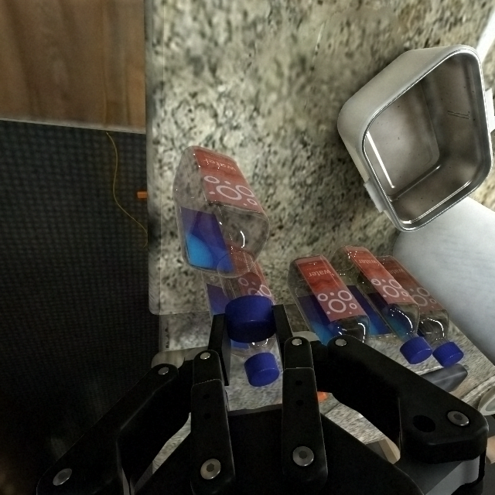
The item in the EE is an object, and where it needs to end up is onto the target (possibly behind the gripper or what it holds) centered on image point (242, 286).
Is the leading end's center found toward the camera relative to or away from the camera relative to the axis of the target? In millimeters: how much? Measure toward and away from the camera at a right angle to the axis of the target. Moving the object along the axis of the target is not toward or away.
5 mm away
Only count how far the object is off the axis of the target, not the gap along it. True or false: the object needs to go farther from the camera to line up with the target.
False
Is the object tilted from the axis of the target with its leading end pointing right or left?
Right
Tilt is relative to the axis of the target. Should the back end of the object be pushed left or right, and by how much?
Right, 11°
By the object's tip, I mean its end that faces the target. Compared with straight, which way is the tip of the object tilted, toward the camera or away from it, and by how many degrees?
Toward the camera, 8°
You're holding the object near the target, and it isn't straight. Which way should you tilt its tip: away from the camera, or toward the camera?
away
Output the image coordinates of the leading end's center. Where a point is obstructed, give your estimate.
[249, 308]
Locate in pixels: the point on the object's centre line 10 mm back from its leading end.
[251, 322]
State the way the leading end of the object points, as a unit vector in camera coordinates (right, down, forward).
[-0.10, -0.75, 0.66]
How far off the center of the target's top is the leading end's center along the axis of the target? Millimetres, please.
14 mm
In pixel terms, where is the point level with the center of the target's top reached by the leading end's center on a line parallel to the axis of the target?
[243, 292]
